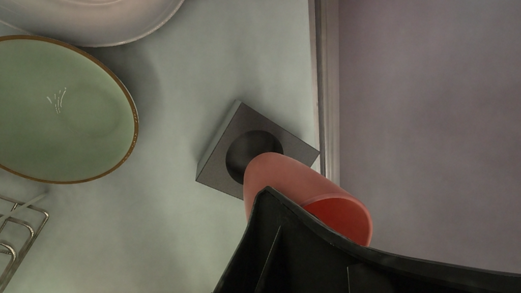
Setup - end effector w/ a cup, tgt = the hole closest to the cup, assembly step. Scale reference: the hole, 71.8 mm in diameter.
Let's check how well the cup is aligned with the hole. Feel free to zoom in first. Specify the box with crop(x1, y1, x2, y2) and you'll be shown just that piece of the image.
crop(200, 100, 330, 230)
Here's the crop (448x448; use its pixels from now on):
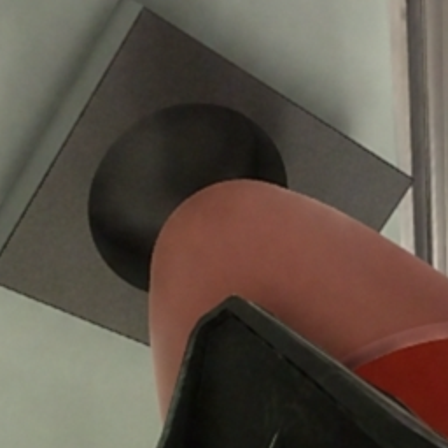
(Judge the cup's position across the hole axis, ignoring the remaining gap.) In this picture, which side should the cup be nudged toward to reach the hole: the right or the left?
It should be nudged toward the left.
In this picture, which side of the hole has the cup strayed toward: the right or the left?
It has strayed toward the right.
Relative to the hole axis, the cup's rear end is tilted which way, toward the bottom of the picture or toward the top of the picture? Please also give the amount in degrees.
0.8 degrees down
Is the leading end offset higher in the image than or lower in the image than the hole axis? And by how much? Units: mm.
11 mm lower
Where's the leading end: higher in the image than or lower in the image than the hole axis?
Lower
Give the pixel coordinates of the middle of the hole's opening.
(191, 204)
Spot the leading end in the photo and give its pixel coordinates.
(232, 255)
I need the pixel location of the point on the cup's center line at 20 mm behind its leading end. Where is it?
(252, 285)
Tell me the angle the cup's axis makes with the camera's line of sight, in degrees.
31.7
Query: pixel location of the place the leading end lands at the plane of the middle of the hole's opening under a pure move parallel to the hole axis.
(214, 230)
